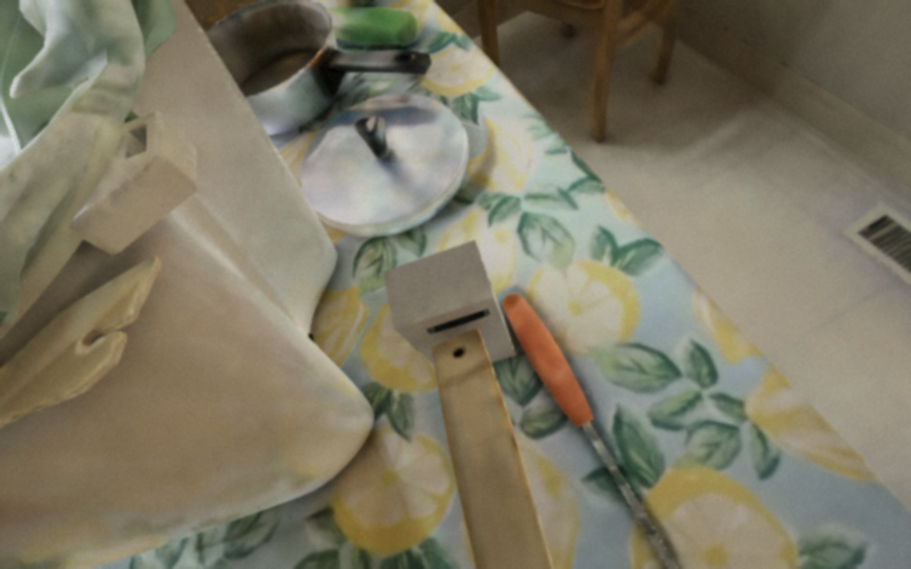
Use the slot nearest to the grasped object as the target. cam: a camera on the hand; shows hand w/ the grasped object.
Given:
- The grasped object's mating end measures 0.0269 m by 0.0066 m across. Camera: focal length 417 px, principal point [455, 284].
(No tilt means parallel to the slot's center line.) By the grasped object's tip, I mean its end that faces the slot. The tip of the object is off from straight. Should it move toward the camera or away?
toward

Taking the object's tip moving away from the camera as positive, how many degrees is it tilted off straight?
26.4°

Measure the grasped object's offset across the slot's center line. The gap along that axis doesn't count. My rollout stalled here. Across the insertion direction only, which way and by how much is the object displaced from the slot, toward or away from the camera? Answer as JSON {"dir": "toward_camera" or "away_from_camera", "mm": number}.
{"dir": "away_from_camera", "mm": 6.8}

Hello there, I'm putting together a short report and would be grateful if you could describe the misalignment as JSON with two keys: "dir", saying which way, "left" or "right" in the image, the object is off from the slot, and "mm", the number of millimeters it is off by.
{"dir": "left", "mm": 3.9}
